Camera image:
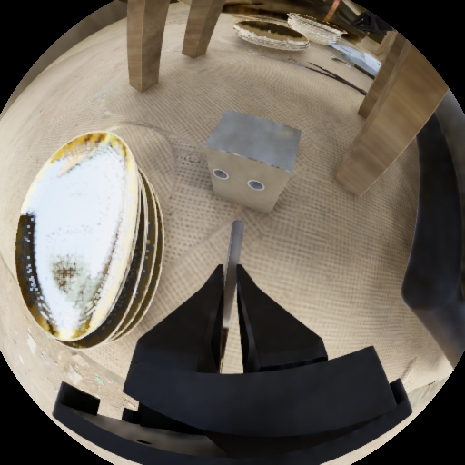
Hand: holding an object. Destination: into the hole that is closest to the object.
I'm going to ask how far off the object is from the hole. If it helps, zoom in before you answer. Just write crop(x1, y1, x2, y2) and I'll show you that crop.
crop(170, 140, 310, 280)
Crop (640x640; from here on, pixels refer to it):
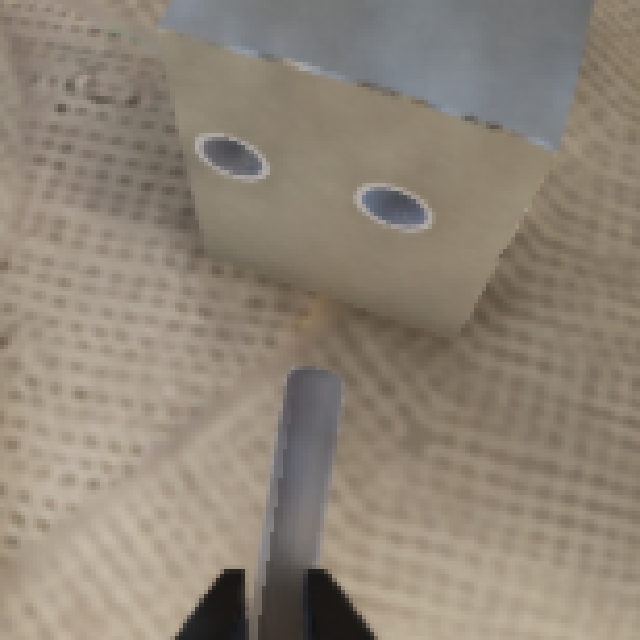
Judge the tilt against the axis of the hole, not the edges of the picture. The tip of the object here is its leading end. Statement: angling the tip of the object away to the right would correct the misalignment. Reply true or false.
true
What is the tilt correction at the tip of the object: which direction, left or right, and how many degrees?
Right, 12°
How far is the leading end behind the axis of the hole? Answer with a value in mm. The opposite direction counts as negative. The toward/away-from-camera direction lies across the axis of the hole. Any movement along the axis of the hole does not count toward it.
-7.4
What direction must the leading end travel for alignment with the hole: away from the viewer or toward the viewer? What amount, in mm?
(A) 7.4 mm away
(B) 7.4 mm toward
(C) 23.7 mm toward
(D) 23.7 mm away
A
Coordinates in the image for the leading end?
[316, 370]
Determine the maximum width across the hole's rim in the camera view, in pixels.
69 px
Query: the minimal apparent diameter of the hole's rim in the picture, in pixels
33 px
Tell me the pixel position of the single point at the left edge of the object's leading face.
[287, 366]
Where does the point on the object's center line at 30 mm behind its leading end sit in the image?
[286, 574]
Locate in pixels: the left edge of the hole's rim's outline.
[361, 196]
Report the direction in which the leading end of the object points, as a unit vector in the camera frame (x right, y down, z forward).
[0.15, -0.98, 0.11]
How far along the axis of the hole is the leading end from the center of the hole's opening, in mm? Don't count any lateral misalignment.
34.2 mm
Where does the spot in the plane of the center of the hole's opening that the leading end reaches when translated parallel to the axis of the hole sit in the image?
[386, 181]
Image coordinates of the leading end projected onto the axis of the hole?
[328, 389]
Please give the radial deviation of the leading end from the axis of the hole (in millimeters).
7.8 mm
